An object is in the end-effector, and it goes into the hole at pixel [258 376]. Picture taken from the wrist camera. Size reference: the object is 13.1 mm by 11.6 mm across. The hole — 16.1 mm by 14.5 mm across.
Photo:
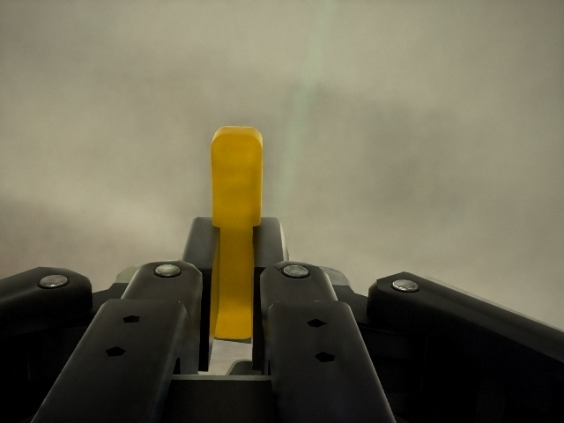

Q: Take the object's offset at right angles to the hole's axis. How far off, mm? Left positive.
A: 6.5 mm

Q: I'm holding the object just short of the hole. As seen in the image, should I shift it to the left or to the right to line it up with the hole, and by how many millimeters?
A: To the right, 6.5 mm

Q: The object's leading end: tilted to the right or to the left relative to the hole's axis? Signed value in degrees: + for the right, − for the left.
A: 1

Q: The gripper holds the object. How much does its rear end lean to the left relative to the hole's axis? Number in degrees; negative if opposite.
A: 1

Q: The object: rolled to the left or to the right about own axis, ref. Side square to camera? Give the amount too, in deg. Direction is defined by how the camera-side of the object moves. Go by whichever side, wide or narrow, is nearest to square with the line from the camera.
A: left, 4 deg

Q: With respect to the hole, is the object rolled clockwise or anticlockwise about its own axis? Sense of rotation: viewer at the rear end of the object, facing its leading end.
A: anticlockwise

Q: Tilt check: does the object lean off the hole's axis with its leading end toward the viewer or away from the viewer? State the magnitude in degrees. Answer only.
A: away, 11 deg

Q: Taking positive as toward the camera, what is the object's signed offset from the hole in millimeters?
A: -7.7 mm

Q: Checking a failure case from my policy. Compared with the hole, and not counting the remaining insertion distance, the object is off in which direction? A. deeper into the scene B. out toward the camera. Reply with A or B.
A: A

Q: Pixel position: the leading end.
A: [233, 330]

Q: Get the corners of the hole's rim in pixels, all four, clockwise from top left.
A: [238, 359], [293, 366], [281, 396], [221, 388]

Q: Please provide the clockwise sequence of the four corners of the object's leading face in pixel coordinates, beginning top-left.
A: [216, 316], [254, 318], [252, 344], [211, 342]

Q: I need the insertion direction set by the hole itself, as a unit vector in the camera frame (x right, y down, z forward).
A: [-0.04, 0.97, 0.23]

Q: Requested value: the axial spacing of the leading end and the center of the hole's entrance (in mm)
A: 8.8 mm

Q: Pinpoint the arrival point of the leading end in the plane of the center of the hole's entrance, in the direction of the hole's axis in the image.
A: [232, 362]
